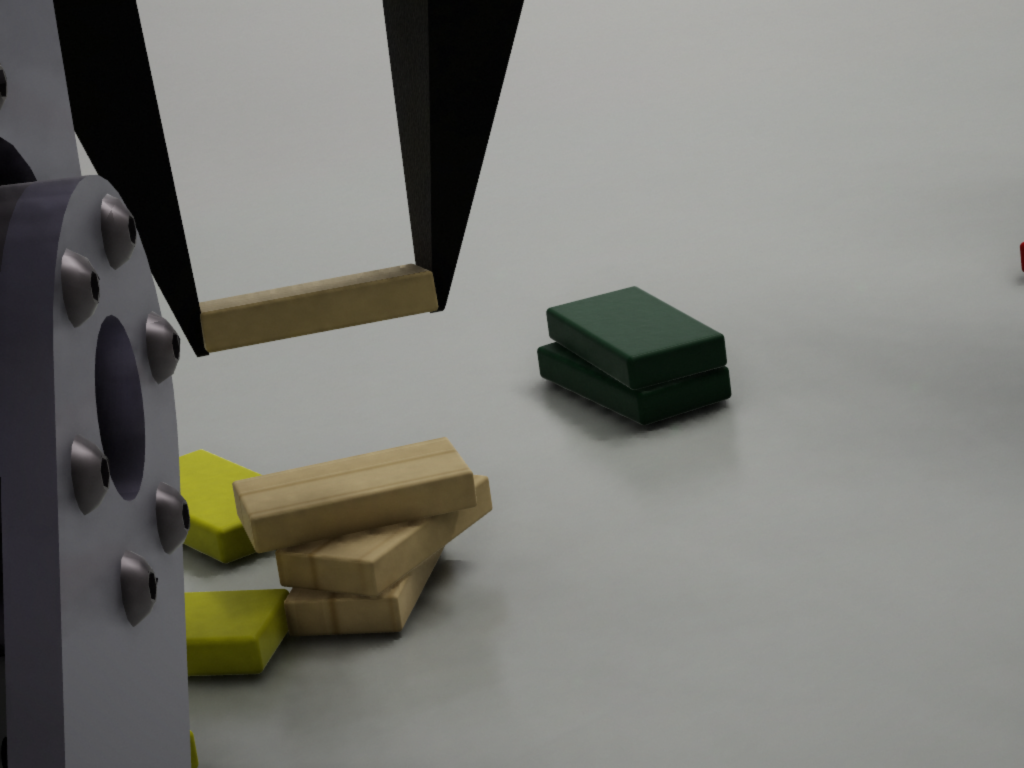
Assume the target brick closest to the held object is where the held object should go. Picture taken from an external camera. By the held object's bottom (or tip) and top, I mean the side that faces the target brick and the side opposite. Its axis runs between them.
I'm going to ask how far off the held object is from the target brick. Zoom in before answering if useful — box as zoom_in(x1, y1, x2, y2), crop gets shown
zoom_in(130, 160, 590, 620)
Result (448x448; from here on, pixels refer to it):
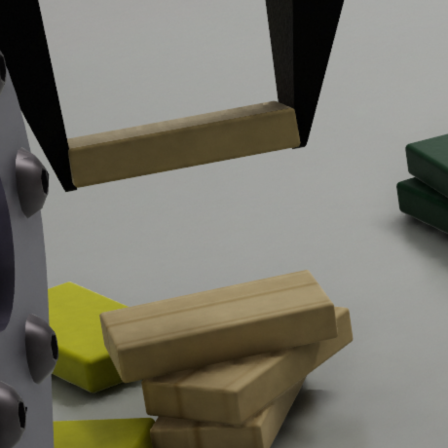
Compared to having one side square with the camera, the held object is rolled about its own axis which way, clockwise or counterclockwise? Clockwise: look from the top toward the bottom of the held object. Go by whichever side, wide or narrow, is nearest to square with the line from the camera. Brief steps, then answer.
Across its bottom, its midline runs from (70, 183) to (292, 141)
Square to the camera, that would run from (69, 182) to (293, 143)
So it's rolled about 6° counterclockwise
Final answer: Counterclockwise
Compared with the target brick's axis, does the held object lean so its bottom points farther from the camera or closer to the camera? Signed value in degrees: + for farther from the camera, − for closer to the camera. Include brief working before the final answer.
If it were straight, the held object would be seen about 72° from end-on
It's seen about 84° from end-on
Its top leans 84 - 72 = 12° farther from the camera, so its bottom points closer to the camera
Final answer: -12
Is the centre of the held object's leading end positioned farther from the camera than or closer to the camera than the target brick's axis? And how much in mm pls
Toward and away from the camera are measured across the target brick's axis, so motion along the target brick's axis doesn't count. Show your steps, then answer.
Bottom at (181, 162), target brick at (215, 307)
Gap along the axis ≈ 30.2 mm
Pushed straight on, it lands at (207, 321)
Its miss has a component of 12.5 px closer to the camera
Scale that way ≈ 1.95 px/mm
Offset = 12.5 / 1.95 = 6.4 mm
Final answer: 6.4 mm closer
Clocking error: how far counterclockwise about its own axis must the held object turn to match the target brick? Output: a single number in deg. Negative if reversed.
2
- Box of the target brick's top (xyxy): [97, 267, 335, 349]
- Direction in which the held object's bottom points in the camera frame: [0.16, 0.98, 0.13]
